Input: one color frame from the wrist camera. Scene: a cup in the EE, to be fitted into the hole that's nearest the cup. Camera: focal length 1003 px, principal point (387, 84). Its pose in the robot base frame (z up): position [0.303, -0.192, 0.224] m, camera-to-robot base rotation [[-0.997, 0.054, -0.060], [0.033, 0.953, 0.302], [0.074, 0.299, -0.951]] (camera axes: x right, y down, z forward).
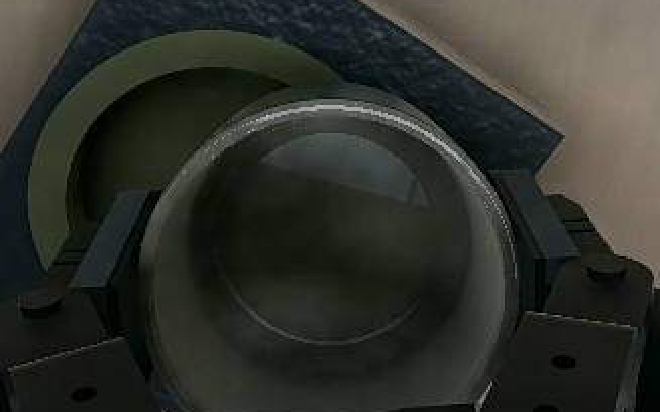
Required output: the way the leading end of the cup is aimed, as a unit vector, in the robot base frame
[-0.01, 0.22, -0.98]
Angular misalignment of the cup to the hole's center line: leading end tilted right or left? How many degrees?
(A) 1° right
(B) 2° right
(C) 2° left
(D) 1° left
B
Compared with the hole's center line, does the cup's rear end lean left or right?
Left
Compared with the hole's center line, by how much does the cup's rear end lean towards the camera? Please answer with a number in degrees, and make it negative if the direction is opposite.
12
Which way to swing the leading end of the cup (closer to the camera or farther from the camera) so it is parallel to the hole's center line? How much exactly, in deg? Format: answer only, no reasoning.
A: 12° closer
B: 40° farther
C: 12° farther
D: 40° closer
A
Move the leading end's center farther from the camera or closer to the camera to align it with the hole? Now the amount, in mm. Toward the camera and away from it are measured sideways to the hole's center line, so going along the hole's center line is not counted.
Farther, 3.1 mm
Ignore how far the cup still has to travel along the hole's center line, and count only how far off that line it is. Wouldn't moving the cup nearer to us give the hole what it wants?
No
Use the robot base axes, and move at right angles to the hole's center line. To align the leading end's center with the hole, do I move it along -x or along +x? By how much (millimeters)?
+x, 21.7 mm
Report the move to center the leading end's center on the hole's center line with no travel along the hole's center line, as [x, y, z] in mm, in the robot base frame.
[21.7, 0.0, 0.0]
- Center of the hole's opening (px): (217, 209)
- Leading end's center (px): (330, 229)
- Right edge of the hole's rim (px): (365, 219)
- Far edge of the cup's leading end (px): (316, 373)
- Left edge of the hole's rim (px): (65, 199)
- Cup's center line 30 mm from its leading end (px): (330, 273)
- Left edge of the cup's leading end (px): (180, 217)
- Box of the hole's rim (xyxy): [65, 67, 365, 339]
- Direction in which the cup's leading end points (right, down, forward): [-0.06, -0.09, 0.99]
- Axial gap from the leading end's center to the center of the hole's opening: 11.9 mm
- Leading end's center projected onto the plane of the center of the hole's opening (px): (329, 202)
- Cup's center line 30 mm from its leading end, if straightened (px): (334, 312)
